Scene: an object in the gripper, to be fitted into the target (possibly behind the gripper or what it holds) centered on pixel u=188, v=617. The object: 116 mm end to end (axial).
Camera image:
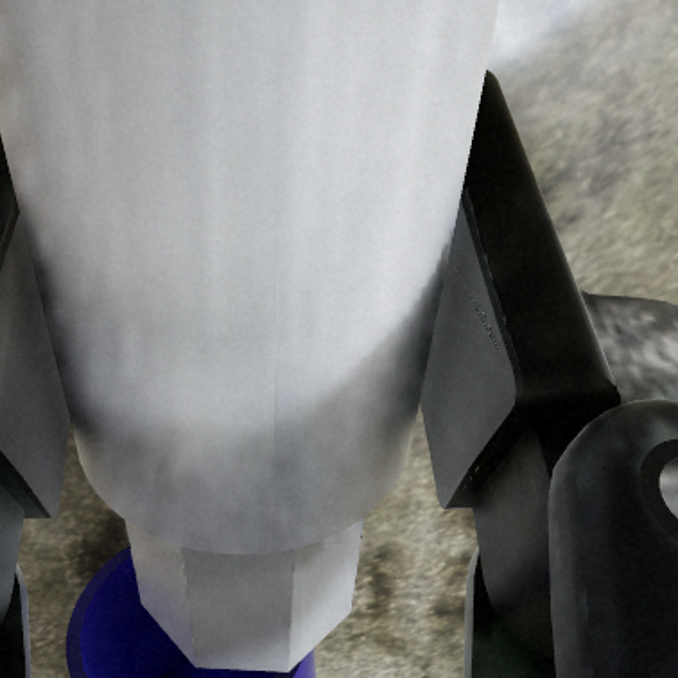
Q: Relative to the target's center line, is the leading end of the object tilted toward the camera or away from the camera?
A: Away
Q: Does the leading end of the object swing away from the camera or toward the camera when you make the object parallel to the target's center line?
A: Toward
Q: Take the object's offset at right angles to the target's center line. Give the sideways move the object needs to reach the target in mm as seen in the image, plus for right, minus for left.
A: -9.5 mm
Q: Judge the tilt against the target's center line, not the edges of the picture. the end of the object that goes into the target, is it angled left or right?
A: left
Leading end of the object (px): [246, 570]
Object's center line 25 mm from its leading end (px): [244, 450]
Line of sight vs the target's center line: 38°
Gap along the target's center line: 7.4 mm
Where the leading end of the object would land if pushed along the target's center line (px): [251, 603]
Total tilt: 9°
